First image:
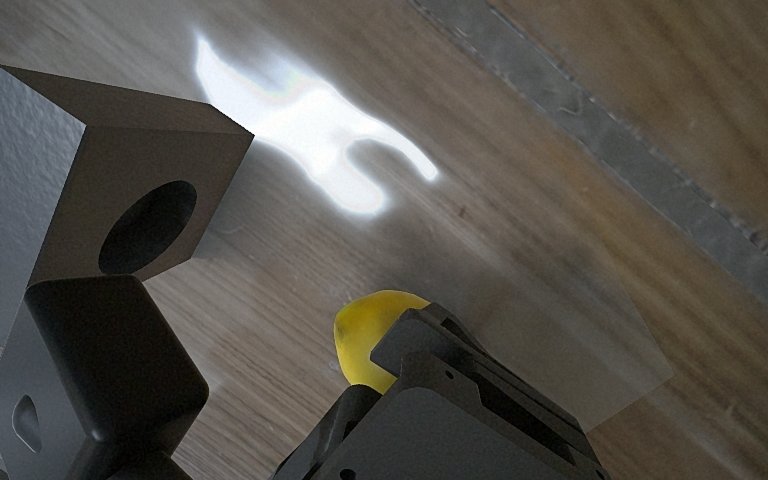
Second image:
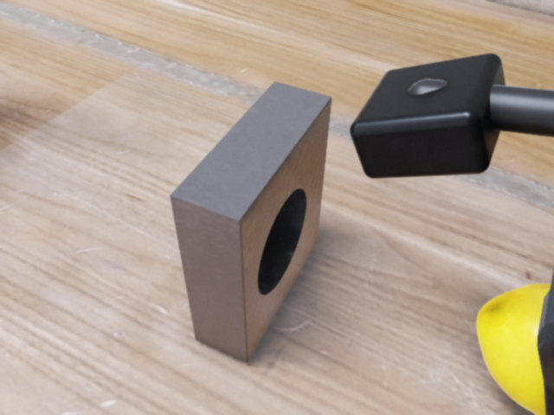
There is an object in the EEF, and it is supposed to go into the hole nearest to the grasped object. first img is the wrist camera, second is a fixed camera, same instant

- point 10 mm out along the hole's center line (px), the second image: (303, 249)
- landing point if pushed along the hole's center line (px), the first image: (177, 207)
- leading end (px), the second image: (479, 311)
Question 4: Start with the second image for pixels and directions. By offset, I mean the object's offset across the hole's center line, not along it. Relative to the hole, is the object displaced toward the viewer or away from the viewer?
Away from the viewer
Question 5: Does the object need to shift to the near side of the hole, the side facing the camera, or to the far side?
near
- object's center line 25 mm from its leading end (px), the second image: (534, 339)
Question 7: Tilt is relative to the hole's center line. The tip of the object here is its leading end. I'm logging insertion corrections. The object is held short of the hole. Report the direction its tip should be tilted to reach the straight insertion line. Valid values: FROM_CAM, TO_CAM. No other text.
FROM_CAM
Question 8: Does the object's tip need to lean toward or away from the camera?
It needs to lean away from the camera.
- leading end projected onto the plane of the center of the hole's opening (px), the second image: (291, 242)
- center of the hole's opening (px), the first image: (153, 228)
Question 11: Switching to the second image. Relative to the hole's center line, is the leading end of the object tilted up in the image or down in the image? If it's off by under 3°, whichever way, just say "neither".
up
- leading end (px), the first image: (337, 315)
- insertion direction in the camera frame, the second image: [-0.90, -0.32, 0.30]
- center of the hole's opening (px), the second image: (283, 241)
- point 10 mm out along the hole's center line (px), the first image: (172, 241)
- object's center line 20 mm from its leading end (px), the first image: (371, 333)
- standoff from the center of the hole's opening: 90.3 mm
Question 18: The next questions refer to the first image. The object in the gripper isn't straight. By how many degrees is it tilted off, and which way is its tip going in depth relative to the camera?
9°, tip toward the camera
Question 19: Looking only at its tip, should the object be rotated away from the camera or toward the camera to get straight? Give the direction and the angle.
Away from the camera, 9°
